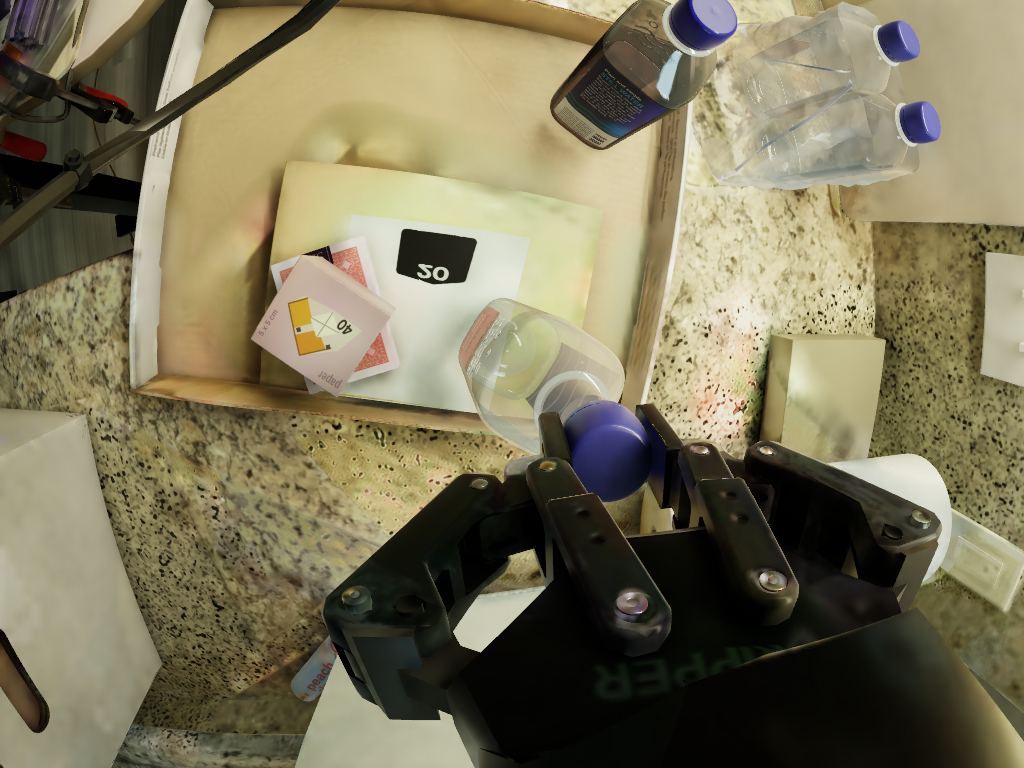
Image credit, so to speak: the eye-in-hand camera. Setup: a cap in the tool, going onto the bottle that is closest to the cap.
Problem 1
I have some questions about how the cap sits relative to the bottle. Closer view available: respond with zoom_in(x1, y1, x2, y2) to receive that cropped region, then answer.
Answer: zoom_in(490, 370, 640, 520)
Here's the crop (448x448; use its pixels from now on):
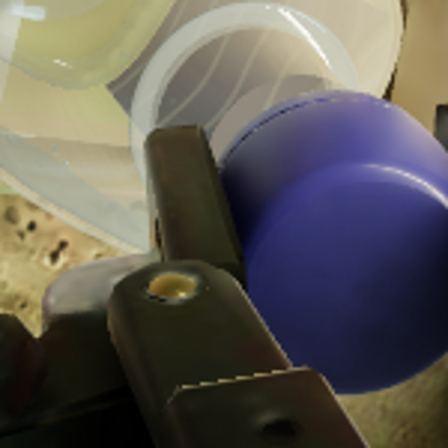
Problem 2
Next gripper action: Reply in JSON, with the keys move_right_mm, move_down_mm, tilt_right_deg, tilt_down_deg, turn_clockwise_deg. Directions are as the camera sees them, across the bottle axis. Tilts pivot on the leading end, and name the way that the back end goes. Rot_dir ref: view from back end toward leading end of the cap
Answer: {"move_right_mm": -0.8, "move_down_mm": -1.4, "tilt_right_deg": 10, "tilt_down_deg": -5, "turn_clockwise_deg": 0}
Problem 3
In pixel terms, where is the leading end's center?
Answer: (325, 201)
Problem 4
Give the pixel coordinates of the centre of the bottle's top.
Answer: (292, 164)
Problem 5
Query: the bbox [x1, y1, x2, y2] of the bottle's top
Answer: [205, 75, 376, 249]
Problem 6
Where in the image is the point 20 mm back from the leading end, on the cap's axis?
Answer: (358, 281)
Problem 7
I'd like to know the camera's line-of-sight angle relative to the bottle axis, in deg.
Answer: 27 deg
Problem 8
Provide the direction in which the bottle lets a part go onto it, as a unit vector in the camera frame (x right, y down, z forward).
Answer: [-0.18, -0.24, 0.95]
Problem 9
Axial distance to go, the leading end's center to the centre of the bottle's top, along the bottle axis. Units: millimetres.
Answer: 9.8 mm
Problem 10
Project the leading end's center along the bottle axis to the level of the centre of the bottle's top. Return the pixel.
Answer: (298, 174)
